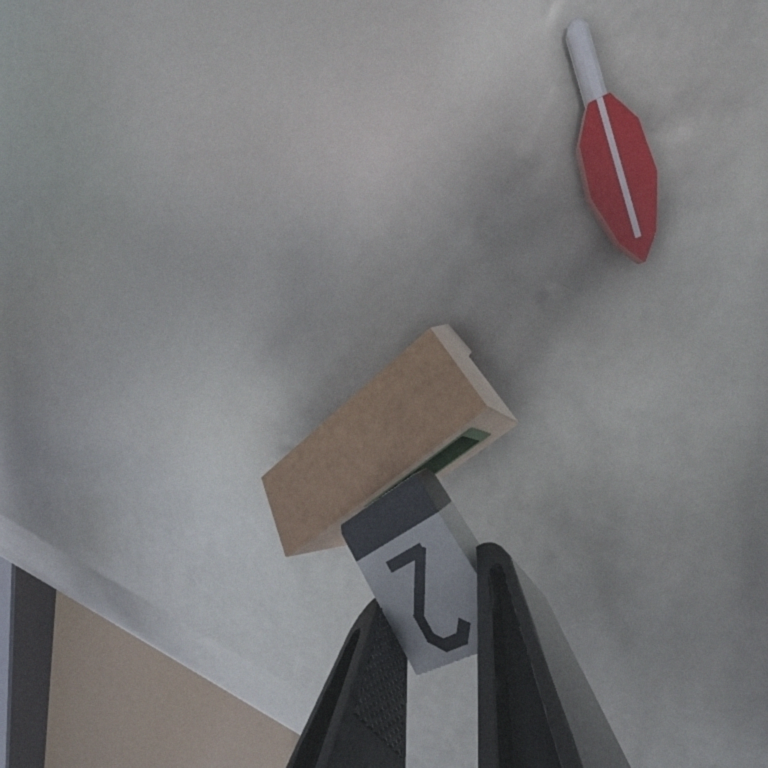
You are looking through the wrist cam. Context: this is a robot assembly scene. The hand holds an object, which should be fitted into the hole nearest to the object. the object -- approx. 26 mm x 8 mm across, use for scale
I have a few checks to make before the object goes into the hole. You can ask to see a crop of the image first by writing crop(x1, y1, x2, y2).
crop(110, 328, 550, 768)
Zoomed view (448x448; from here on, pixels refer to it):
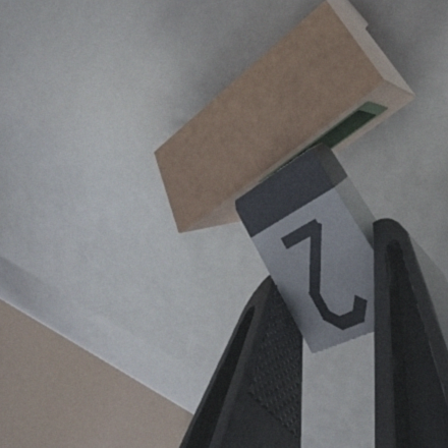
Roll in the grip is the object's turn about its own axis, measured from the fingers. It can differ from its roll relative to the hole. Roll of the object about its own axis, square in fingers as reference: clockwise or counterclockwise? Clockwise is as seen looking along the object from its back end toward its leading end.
Counterclockwise
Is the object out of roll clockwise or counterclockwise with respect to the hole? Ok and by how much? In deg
Counterclockwise, 6°
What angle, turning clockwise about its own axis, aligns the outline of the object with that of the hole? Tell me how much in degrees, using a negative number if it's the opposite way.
+6
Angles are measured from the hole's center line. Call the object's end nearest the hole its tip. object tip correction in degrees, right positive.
4
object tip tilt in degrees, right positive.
-4
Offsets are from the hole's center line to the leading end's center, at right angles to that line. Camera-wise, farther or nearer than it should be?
Nearer
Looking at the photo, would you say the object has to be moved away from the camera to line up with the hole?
Yes
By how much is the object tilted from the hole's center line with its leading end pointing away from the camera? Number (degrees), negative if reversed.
-13
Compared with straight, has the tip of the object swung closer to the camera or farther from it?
closer
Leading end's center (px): (277, 172)
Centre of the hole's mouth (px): (323, 145)
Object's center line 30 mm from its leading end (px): (352, 300)
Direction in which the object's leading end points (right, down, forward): [-0.52, -0.80, 0.29]
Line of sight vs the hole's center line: 75°
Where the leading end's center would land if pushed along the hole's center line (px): (268, 154)
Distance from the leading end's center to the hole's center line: 20 mm
